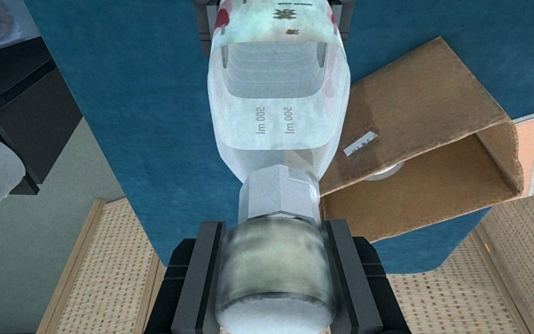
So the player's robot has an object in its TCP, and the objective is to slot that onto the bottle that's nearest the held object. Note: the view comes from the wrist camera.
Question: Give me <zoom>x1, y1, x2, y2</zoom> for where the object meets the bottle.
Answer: <zoom>190, 134, 390, 334</zoom>
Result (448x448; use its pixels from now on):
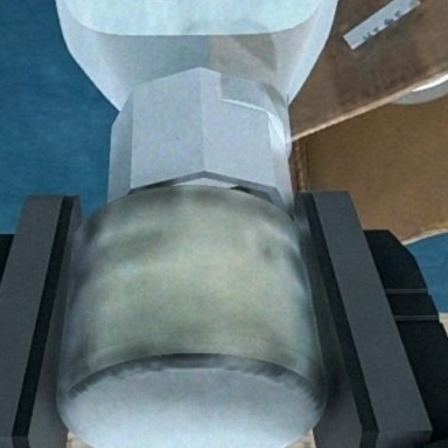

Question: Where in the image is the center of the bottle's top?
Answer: (201, 226)

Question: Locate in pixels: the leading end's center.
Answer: (187, 258)

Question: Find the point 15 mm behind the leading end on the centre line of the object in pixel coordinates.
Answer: (190, 366)

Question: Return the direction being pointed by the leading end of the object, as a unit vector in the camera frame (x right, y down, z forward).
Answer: [-0.01, -0.68, 0.74]

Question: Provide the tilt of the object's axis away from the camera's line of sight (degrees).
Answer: 57

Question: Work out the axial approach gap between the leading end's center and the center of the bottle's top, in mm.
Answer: 4.0

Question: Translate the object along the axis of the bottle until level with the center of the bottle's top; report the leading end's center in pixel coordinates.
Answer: (186, 232)

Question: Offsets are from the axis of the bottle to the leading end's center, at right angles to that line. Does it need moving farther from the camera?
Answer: No.

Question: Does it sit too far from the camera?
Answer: Yes.

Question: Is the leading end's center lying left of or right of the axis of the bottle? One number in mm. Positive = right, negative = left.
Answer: -2.1

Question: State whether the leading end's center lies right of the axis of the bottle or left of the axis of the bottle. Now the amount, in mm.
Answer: 2.1 mm left

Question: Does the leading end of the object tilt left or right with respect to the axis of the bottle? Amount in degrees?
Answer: 0°

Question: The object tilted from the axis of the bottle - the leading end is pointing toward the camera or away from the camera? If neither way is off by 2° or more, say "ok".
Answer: away

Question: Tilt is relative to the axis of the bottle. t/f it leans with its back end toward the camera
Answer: true
